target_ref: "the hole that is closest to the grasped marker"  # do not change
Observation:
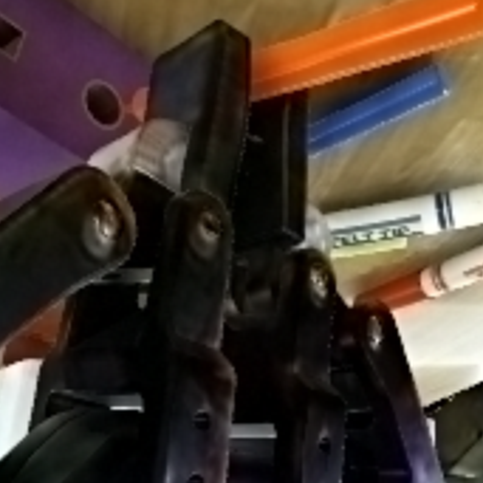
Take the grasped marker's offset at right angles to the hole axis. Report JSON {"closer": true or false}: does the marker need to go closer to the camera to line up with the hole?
{"closer": true}
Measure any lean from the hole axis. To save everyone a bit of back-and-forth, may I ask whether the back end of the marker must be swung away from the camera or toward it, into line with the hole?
Away
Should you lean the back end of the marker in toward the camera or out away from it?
away
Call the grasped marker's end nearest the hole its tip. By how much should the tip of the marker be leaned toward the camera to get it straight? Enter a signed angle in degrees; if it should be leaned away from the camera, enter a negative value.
13°
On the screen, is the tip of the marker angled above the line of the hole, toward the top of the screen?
Yes
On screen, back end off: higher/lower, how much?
Lower, 6°
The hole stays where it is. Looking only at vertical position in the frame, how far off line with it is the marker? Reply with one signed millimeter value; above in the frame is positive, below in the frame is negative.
-4 mm
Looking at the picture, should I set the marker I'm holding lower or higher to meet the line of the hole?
higher
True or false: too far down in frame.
True
